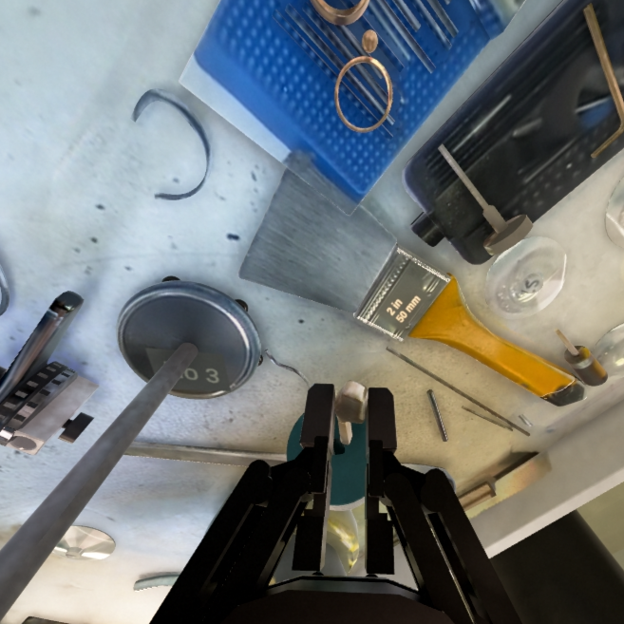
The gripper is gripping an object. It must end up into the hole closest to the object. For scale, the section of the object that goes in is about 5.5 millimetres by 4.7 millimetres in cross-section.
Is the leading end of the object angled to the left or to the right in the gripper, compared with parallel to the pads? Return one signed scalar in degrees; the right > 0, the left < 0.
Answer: 3

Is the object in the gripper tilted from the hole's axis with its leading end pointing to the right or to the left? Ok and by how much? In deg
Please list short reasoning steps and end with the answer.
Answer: Leading end at x=346, y=439
50 mm back along its center line: x=342, y=403
If it were straight, that would be at x=342, y=401
The difference has a component of 0.3 px to the right
At about 2.84 px/mm, that's 0.3 / 2.84 = 0.1 mm
Its back end leans asin(0.1 / 50) = 0° that way
Final answer: 0°

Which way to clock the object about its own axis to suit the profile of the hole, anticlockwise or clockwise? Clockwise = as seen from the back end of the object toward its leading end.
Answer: anticlockwise

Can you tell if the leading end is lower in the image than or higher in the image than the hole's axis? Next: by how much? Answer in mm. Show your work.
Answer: Leading end at x=346, y=439, hole at x=337, y=446
Gap along the axis ≈ 3.8 mm
Pushed straight in, it lands at x=346, y=440
Its miss has a component of 5.3 px toward the top of the picture
Scale that way ≈ 2.07 px/mm
Offset = 5.3 / 2.07 = 2.6 mm
Final answer: higher, 2.6 mm

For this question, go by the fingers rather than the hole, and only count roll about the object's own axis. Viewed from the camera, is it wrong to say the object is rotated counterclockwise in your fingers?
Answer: Yes

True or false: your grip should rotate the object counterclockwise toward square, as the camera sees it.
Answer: True

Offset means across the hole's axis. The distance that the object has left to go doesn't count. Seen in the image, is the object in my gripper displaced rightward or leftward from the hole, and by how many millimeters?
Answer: Rightward, 4.5 mm
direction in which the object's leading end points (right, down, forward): [0.00, 0.56, 0.83]
